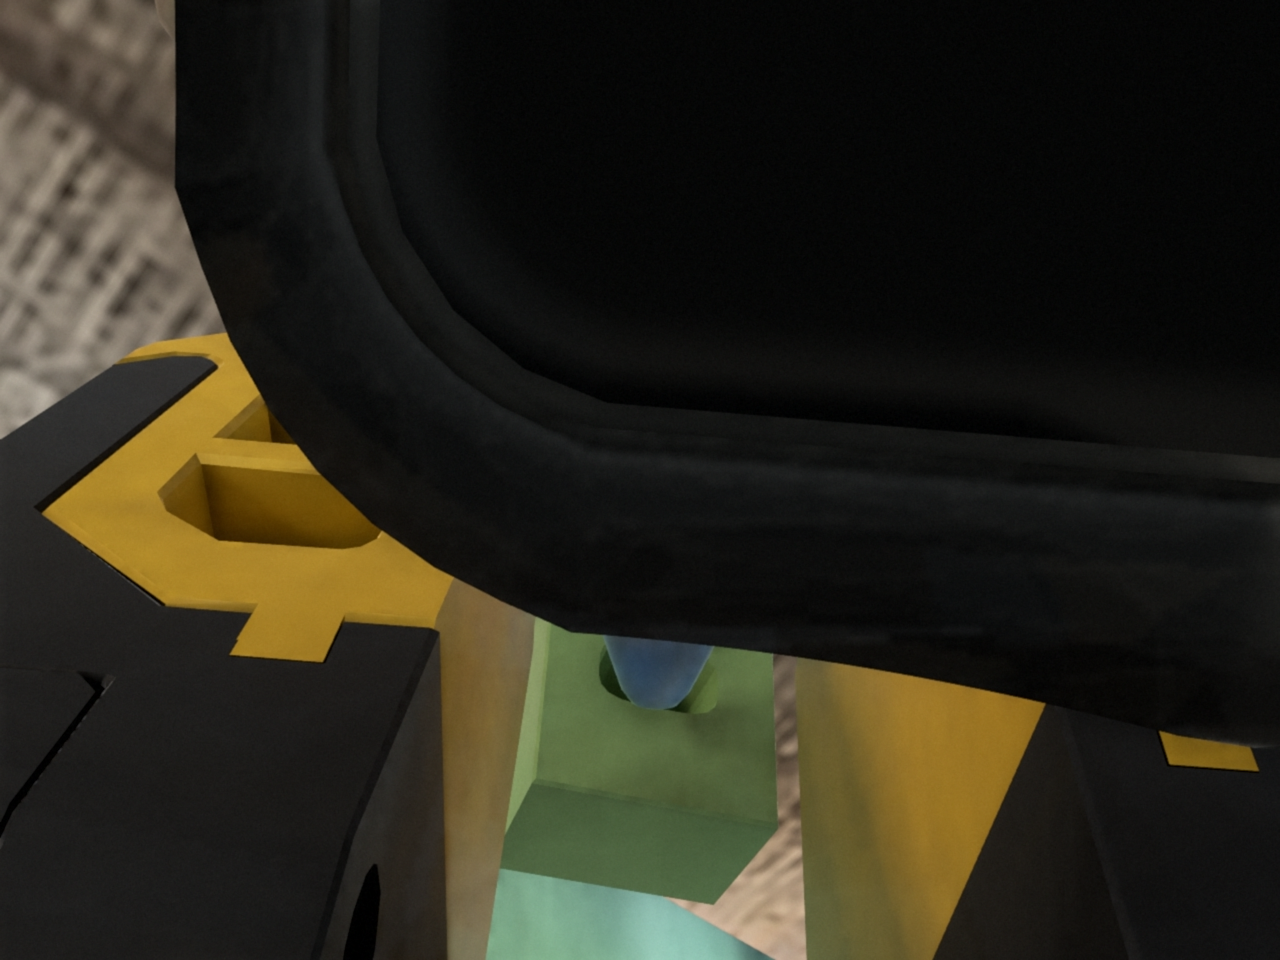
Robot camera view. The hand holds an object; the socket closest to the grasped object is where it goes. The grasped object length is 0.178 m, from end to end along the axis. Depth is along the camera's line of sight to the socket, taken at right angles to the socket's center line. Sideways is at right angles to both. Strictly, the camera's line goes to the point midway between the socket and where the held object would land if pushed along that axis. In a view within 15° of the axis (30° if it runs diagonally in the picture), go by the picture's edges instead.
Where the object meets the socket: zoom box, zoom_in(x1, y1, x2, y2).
zoom_in(490, 590, 780, 880)
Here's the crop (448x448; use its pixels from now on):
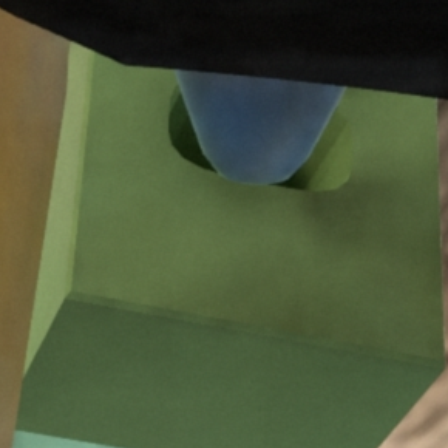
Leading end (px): (253, 169)
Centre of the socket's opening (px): (261, 133)
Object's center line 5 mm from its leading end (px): (256, 126)
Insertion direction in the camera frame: [-0.30, 0.63, 0.72]
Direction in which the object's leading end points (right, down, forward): [-0.04, 0.70, 0.72]
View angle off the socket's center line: 37°
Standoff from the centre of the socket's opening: 4.5 mm
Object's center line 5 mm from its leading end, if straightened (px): (276, 131)
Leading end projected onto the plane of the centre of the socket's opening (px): (233, 202)

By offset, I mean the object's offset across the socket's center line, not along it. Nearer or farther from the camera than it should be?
nearer

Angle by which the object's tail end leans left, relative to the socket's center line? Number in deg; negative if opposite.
15

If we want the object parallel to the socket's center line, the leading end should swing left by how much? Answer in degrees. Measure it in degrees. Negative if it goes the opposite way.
15
